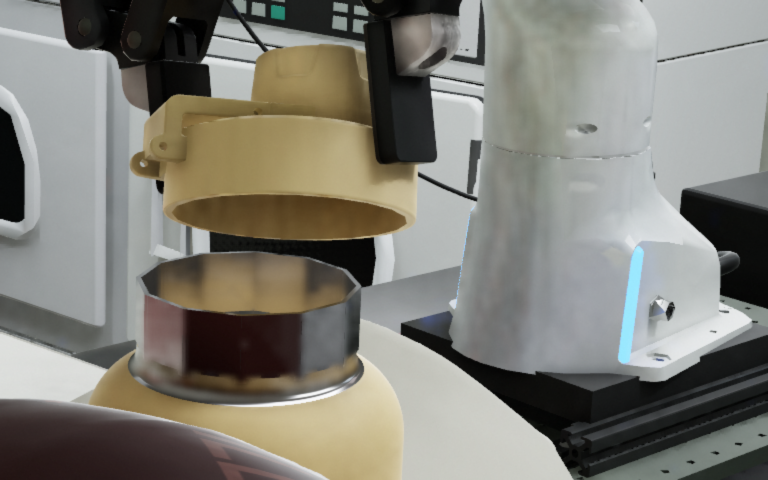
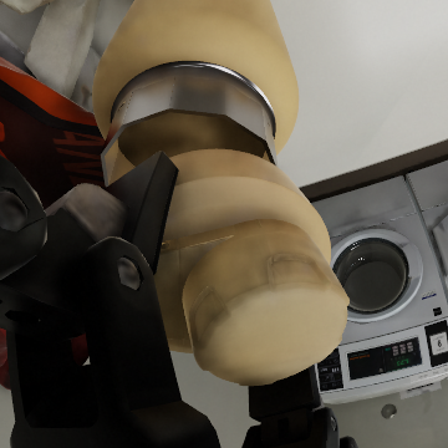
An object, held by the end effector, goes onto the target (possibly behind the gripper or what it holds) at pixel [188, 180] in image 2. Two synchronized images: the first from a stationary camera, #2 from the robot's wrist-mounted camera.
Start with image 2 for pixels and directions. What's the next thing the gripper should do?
Swing the object's back end 7.9° left and 24.4° away from the camera, pivoting on its leading end. Move the object 8.4 mm left and 9.0 mm toward the camera. Then guide it straight on.
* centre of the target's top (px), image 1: (249, 281)
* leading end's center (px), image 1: (289, 218)
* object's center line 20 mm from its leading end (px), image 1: (292, 147)
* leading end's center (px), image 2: (209, 245)
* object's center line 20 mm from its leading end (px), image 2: (219, 284)
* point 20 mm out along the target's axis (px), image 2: (184, 228)
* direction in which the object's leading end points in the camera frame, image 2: [-0.14, -0.41, 0.90]
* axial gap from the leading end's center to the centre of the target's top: 20.4 mm
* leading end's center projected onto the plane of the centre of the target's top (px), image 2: (211, 197)
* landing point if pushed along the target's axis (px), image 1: (287, 289)

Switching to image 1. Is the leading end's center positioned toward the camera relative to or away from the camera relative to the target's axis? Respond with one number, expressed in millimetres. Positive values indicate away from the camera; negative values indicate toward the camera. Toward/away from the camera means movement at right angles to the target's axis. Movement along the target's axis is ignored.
-6.2

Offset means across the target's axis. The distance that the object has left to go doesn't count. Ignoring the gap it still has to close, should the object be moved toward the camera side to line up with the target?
No

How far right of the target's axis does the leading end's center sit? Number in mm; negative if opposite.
10.6

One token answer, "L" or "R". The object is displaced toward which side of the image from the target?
R
